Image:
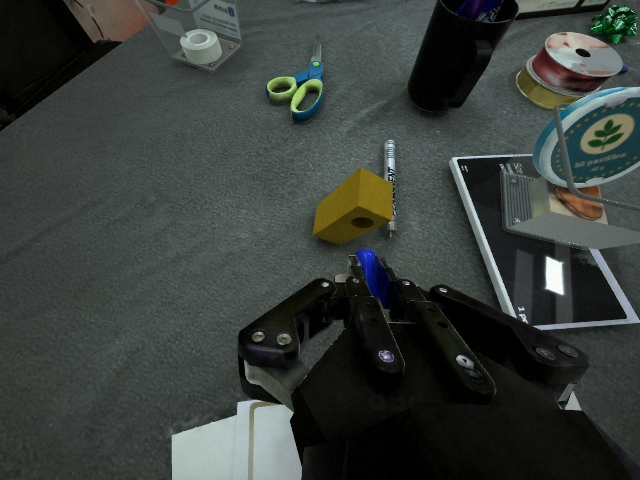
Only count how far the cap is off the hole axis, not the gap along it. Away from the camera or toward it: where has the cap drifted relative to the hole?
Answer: Away from it
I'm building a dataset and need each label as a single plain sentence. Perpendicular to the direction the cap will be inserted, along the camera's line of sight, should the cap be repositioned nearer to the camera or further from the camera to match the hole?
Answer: It should be repositioned nearer to the camera.
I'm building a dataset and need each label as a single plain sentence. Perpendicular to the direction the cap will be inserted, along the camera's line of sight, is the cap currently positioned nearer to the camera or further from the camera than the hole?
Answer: It is positioned further from the camera.
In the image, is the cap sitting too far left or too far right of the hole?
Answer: Right
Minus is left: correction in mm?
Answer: -3 mm
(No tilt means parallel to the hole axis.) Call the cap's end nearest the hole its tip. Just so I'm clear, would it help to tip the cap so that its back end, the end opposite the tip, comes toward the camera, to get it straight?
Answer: No
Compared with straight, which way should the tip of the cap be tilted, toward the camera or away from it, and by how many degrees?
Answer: Toward the camera, 10°
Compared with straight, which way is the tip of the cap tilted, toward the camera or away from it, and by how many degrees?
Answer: Away from the camera, 10°
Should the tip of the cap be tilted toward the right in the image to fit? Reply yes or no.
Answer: yes
